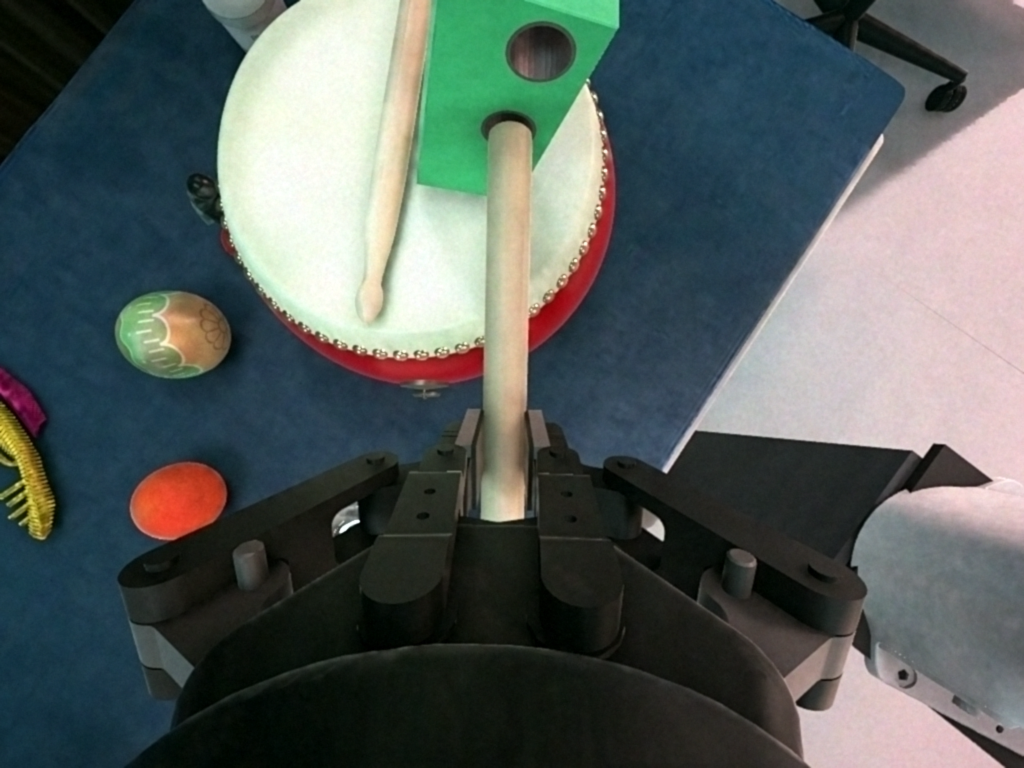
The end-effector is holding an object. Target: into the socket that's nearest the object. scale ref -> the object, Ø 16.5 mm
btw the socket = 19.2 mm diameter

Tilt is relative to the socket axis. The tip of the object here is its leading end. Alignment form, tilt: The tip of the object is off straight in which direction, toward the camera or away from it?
The tip is off straight by 5.7° toward the camera.

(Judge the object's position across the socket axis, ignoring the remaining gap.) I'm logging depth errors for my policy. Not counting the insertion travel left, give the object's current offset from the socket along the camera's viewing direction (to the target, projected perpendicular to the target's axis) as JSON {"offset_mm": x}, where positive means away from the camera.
{"offset_mm": -7.7}

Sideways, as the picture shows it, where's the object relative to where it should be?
Too far right

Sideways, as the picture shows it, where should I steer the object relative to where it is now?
Further left
